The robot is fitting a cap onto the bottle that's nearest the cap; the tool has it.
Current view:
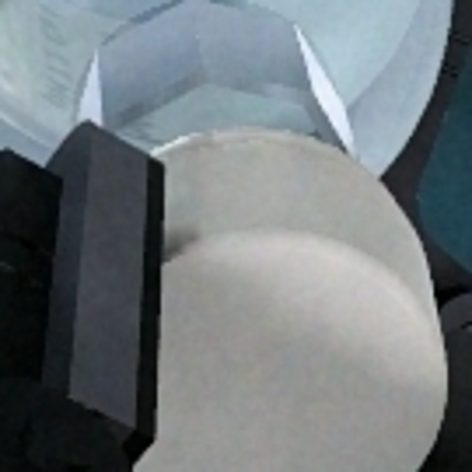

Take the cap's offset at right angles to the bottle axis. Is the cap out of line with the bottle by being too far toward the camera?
No

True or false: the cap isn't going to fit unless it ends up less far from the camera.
True

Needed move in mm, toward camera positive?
3 mm
